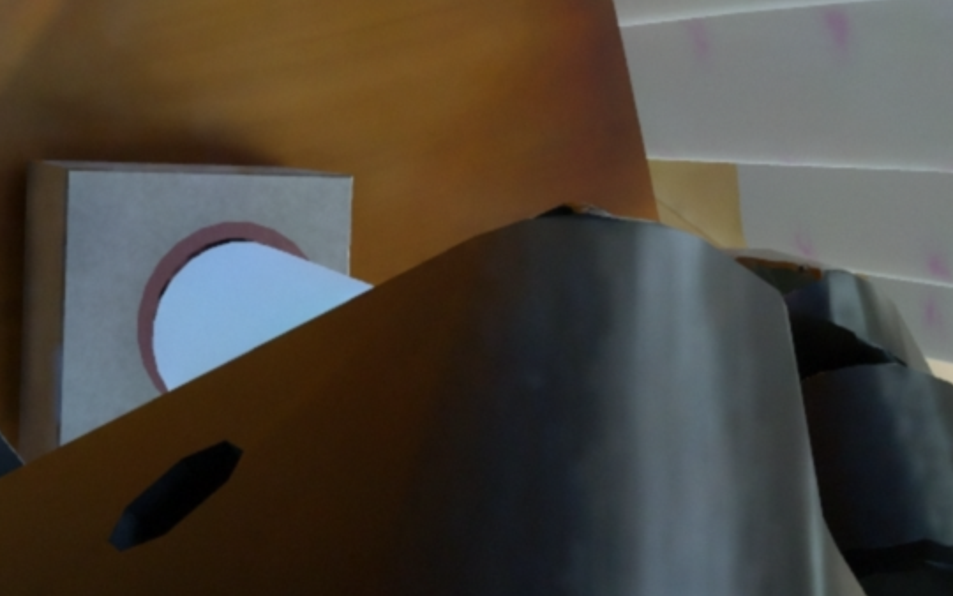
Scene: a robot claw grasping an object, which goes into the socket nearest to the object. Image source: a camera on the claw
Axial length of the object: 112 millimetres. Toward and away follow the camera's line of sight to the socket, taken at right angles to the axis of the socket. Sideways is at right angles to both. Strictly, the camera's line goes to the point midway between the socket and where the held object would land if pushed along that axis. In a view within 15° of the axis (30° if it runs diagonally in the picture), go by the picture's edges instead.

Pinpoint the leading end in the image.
[236, 331]
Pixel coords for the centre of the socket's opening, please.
[234, 322]
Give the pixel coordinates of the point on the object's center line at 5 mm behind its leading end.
[247, 337]
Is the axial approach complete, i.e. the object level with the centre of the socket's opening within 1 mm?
no
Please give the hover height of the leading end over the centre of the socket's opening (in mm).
27.9
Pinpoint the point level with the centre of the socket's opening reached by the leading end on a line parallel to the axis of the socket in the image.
[185, 306]
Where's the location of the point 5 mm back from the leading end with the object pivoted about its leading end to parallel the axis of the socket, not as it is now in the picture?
[247, 336]
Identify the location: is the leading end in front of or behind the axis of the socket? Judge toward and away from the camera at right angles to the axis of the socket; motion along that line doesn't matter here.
in front
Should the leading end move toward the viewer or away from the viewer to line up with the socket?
away
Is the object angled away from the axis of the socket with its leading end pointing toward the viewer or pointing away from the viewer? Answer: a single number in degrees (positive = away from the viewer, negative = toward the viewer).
-1
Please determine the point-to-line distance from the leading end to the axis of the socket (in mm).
8.1
